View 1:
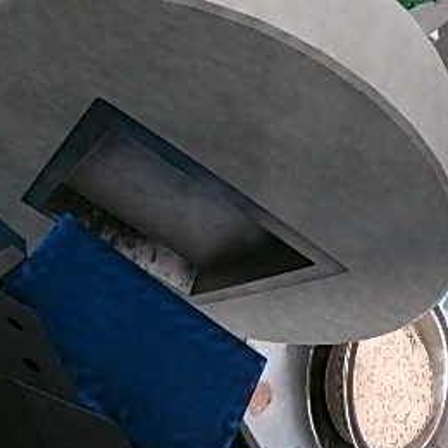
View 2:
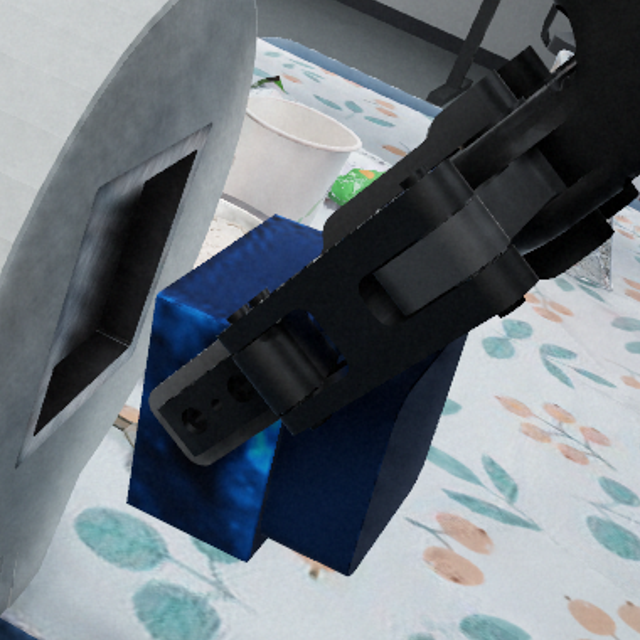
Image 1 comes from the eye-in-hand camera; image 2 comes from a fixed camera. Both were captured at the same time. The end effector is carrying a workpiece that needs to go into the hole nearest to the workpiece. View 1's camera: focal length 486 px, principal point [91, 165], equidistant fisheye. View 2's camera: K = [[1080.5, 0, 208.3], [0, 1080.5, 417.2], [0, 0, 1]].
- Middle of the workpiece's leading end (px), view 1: [122, 322]
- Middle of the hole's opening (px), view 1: [162, 232]
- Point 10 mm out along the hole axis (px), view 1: [149, 261]
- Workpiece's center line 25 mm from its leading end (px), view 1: [77, 392]
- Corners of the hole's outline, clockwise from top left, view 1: [112, 125], [317, 264], [191, 296], [40, 204]
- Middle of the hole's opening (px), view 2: [118, 287]
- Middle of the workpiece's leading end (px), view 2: [203, 356]
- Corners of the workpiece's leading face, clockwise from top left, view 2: [156, 294], [276, 212], [237, 402], [125, 505]
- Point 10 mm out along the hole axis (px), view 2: [152, 304]
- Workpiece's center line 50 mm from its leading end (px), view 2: [373, 429]
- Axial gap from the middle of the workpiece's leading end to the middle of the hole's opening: 27.0 mm
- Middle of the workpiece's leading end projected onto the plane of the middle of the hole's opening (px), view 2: [114, 313]
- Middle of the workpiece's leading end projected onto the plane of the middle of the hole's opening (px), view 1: [157, 245]
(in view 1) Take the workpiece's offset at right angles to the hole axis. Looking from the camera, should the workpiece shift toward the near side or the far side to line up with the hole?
Near side
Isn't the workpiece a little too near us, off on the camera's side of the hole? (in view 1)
No
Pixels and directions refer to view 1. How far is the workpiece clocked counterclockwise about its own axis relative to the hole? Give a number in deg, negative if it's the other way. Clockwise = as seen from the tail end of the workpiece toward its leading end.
6
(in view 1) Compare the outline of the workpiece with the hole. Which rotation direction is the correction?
Clockwise
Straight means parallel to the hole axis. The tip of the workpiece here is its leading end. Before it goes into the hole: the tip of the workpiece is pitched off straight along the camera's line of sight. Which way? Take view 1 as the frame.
Away from the lens
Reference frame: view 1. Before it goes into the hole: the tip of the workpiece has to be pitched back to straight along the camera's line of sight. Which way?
Toward the lens
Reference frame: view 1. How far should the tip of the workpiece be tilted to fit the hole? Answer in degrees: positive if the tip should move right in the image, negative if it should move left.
-6°
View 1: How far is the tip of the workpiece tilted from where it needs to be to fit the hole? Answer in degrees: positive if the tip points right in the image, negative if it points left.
+6°
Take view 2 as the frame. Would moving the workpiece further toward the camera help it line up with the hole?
Yes
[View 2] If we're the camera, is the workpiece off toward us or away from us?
away from us
